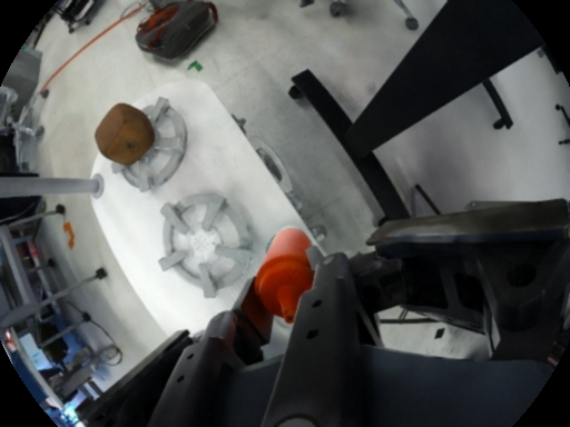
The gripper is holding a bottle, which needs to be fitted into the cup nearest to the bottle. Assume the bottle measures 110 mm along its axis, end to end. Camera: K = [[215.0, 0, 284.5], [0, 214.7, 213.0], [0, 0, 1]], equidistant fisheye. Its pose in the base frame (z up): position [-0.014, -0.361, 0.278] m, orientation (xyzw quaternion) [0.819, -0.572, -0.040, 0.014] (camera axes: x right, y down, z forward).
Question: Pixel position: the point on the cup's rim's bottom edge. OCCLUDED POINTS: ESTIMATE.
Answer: (290, 276)
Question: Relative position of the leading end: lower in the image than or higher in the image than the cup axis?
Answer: higher
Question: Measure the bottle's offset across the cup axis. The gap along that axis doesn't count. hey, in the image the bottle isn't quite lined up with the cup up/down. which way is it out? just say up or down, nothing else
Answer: up
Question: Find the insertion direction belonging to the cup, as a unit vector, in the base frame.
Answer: [0.00, 0.00, -1.00]
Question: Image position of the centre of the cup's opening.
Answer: (290, 254)
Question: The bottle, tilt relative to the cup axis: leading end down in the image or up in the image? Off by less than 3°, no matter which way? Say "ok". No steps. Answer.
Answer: ok
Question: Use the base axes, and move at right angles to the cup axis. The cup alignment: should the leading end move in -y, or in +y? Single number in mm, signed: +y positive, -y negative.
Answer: -3
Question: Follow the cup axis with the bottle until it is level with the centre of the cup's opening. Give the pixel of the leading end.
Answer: (291, 243)
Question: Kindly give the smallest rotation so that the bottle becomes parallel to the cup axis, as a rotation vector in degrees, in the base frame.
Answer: [-1, 1, 0]
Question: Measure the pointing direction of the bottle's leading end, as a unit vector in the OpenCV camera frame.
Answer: [0.04, -0.09, 1.00]
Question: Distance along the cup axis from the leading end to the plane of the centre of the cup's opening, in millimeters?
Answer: Unclear from nearly end-on: roughly 0 to 19 mm. A look from the side would help.
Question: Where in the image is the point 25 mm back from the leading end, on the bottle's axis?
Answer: (290, 255)
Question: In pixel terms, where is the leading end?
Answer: (291, 247)
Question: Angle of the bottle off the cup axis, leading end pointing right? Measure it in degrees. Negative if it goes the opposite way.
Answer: -1
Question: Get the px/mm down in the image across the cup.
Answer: 1.0
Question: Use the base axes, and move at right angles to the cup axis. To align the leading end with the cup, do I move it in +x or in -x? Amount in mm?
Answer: 11 mm -x
